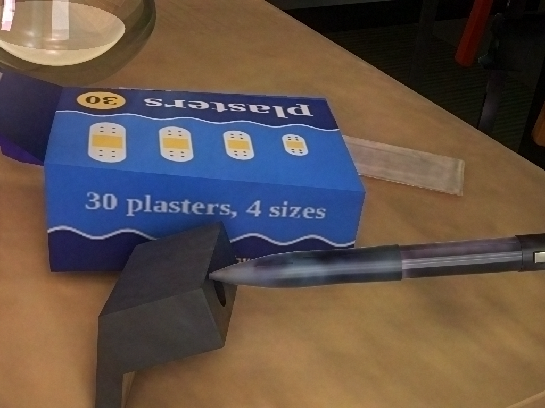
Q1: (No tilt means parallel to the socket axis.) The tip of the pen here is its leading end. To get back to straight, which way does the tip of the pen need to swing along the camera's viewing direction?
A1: Away from the camera
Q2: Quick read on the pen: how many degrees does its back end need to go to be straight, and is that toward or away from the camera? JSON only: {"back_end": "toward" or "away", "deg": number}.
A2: {"back_end": "toward", "deg": 10.6}
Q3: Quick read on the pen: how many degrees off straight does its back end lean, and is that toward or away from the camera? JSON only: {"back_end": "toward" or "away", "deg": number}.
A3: {"back_end": "away", "deg": 10.6}
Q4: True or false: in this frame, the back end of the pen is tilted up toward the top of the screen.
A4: False
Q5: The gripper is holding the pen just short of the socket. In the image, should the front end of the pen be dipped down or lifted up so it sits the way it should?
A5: down
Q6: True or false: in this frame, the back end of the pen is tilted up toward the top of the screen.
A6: False
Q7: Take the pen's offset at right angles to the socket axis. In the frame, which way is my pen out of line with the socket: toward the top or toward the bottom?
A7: top
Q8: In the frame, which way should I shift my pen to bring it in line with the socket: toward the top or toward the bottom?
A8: bottom
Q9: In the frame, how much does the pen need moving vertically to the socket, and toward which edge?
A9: 4 mm, toward the bottom edge
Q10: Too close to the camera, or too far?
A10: Too close.
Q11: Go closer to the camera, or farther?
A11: Farther.
